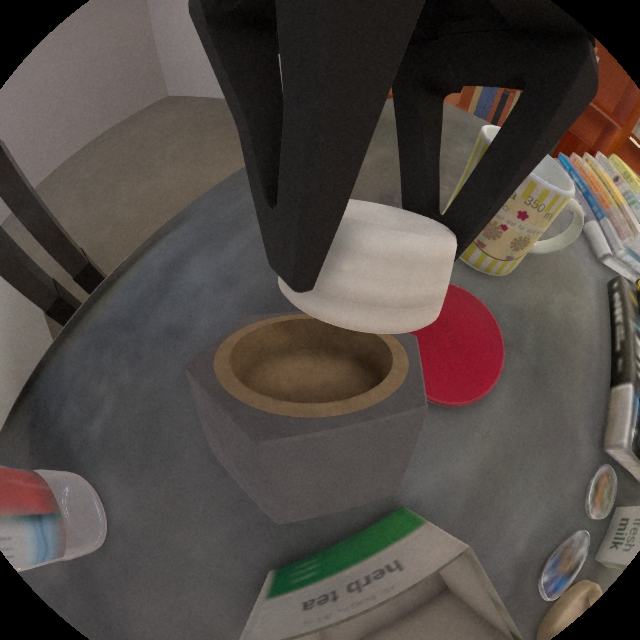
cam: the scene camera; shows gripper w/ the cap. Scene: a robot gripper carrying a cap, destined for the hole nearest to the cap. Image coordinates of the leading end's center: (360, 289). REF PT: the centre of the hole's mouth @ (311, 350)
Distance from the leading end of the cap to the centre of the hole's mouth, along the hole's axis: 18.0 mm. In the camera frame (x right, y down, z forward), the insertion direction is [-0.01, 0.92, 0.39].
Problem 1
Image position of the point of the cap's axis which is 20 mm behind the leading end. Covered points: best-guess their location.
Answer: (375, 212)
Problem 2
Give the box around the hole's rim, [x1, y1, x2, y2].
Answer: [229, 318, 393, 403]
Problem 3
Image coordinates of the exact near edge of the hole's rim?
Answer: (300, 403)
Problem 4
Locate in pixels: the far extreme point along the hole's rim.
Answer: (317, 318)
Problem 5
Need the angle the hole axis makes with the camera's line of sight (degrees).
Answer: 60°
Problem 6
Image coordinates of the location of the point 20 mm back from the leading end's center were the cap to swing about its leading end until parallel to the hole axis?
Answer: (364, 210)
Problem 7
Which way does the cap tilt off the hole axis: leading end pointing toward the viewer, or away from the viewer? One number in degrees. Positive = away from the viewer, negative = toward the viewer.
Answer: +9
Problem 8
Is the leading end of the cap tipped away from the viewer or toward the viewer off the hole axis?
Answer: Away
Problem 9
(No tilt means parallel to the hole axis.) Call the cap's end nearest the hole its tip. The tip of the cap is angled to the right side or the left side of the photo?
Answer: It is angled to the left side.
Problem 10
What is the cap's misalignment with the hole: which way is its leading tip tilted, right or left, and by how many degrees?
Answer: Left, 6 degrees
